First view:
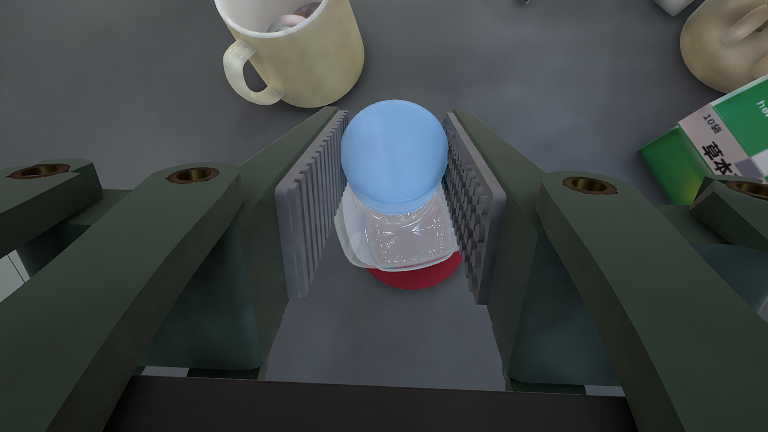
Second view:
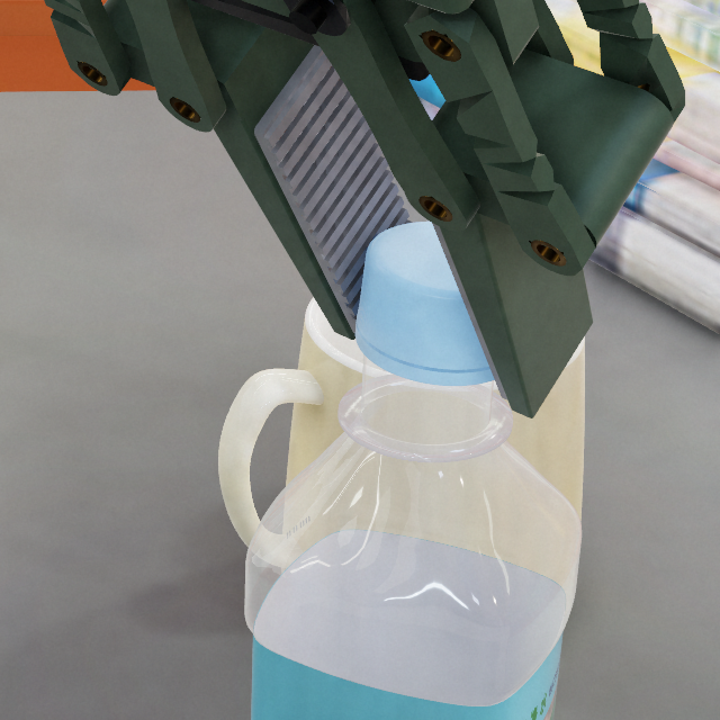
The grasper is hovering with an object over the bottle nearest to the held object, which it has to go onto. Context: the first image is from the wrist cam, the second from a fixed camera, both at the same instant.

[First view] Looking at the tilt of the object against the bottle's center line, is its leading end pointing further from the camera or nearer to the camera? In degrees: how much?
1 degree further

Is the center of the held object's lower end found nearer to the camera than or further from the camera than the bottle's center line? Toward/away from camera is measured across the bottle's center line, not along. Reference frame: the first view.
further

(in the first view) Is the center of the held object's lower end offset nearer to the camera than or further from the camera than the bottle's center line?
further

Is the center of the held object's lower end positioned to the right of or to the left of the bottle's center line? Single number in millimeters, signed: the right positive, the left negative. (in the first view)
+1.0

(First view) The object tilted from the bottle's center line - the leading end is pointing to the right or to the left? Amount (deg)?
4 degrees left

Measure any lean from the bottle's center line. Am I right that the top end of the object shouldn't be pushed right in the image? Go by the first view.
Yes
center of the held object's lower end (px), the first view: (394, 168)
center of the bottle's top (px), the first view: (395, 184)
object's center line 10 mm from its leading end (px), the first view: (394, 159)
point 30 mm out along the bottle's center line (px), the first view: (388, 158)
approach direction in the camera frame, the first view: [0.10, 0.16, 0.98]
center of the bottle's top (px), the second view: (425, 411)
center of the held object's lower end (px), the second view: (437, 344)
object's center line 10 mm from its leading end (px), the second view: (444, 297)
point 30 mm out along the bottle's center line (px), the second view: (435, 269)
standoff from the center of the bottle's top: 13.9 mm
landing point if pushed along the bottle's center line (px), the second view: (433, 409)
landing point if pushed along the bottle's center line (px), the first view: (397, 179)
